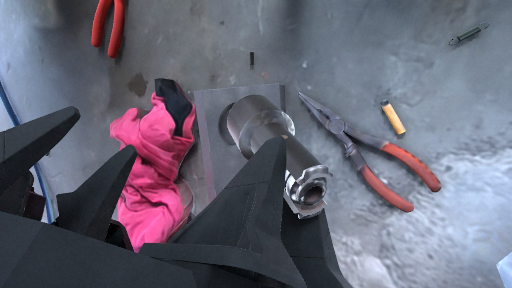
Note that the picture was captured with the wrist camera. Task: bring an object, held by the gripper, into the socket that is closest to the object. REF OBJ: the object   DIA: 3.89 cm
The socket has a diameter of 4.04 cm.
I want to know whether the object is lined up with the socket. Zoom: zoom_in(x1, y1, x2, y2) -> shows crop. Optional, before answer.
zoom_in(180, 30, 430, 280)
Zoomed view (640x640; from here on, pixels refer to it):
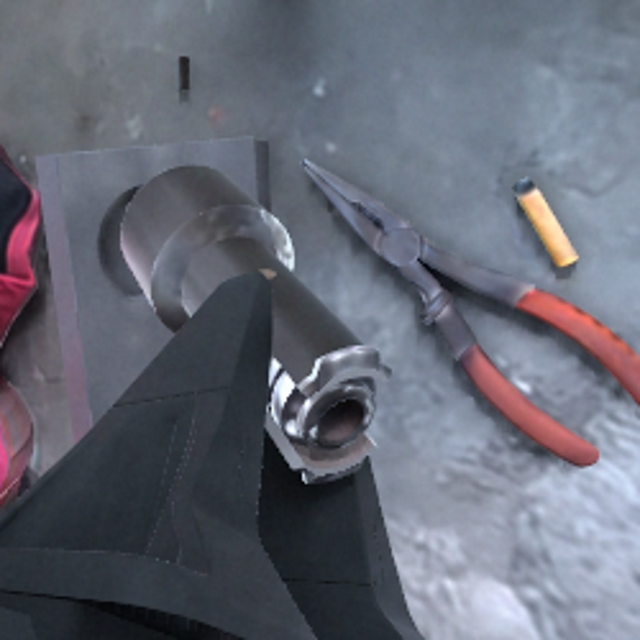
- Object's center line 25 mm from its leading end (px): (216, 267)
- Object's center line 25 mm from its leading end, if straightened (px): (239, 234)
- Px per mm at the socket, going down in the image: 2.9
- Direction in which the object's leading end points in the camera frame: [-0.33, -0.47, 0.82]

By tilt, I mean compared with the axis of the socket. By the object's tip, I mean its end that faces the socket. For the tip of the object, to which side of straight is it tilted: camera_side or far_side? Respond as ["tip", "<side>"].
["tip", "far_side"]

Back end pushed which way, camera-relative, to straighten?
Away from the camera.
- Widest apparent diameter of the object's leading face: 134 px
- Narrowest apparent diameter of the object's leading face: 115 px

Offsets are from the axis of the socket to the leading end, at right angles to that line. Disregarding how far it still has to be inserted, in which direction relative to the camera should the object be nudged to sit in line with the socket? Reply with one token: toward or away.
away

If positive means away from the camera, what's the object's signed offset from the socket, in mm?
-11.7 mm
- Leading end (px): (185, 229)

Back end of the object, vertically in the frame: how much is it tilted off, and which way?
21°, down

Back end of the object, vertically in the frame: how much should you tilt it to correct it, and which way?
21°, up
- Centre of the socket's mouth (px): (150, 243)
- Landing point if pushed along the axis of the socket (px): (122, 222)

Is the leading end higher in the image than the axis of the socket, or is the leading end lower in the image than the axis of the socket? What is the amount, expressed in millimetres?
5.8 mm higher

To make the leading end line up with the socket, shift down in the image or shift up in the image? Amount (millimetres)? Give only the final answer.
5.8 mm down
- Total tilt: 24°
